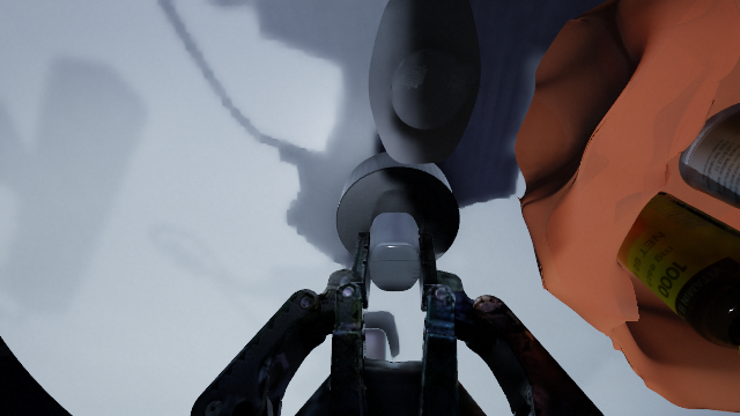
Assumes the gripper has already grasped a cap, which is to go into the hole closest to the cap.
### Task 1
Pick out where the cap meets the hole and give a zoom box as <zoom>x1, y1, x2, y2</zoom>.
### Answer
<zoom>320, 140, 470, 290</zoom>
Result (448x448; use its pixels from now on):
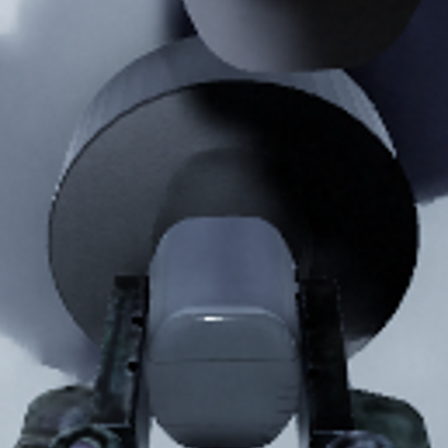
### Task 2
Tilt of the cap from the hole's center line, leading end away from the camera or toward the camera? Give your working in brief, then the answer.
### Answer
Leading end at [221, 296]
20 mm back along its center line: [222, 381]
If it were straight, that would be at [224, 359]
The difference has a component of 24.9 px away from the camera
At about 4.32 px/mm, that's 24.9 / 4.32 = 5.8 mm
Its back end leans asin(5.8 / 20) = 17° that way, so its leading end points toward the camera
Answer: toward
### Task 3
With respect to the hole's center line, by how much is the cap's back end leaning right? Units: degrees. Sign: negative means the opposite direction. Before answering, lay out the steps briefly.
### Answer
Leading end at [221, 296]
20 mm back along its center line: [222, 381]
If it were straight, that would be at [224, 359]
The difference has a component of 3.1 px left
At about 5.54 px/mm, that's 3.1 / 5.54 = 0.6 mm
Its back end leans asin(0.6 / 20) = 2° that way, so its leading end points right
Answer: -2
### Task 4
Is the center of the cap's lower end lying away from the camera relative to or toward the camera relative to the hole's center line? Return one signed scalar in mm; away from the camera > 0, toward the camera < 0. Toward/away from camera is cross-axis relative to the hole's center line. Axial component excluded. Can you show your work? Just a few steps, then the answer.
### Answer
Leading end at [221, 296], hole at [231, 254]
Gap along the axis ≈ 9.7 mm
Pushed straight in, it lands at [220, 269]
Its miss has a component of 14.9 px away from the camera
Scale that way ≈ 4.05 px/mm
Offset = 14.9 / 4.05 = 3.7 mm
Answer: 3.7
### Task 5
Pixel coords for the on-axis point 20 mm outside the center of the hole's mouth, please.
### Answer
[234, 310]
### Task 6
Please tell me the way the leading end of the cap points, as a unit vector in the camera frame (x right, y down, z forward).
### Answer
[0.05, -0.71, 0.70]
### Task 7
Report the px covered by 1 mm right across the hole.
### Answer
4.9
